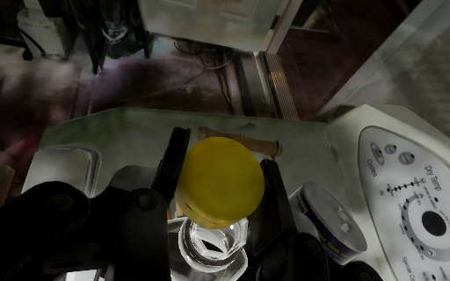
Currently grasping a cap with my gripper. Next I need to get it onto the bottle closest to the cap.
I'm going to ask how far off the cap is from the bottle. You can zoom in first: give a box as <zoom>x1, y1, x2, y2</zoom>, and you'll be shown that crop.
<zoom>100, 91, 290, 281</zoom>
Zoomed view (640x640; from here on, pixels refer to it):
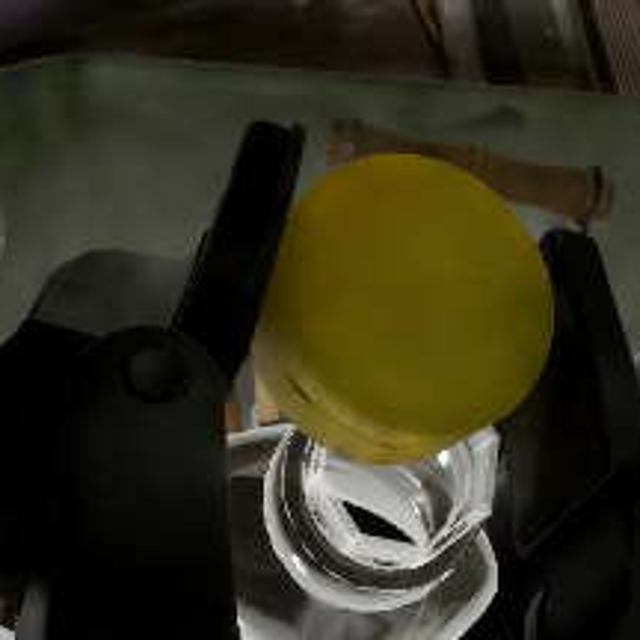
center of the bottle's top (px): (409, 454)
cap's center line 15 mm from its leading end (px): (422, 284)
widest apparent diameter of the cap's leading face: 270 px
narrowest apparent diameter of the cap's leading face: 240 px
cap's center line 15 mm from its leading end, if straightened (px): (405, 281)
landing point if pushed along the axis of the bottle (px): (349, 381)

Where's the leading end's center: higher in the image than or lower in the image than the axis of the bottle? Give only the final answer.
higher

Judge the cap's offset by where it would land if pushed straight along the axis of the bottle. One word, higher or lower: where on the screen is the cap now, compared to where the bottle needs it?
higher

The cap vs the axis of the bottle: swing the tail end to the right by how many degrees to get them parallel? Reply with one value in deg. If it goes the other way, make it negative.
-8

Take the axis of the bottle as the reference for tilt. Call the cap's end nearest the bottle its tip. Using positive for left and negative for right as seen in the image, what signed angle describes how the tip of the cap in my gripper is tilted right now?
8°
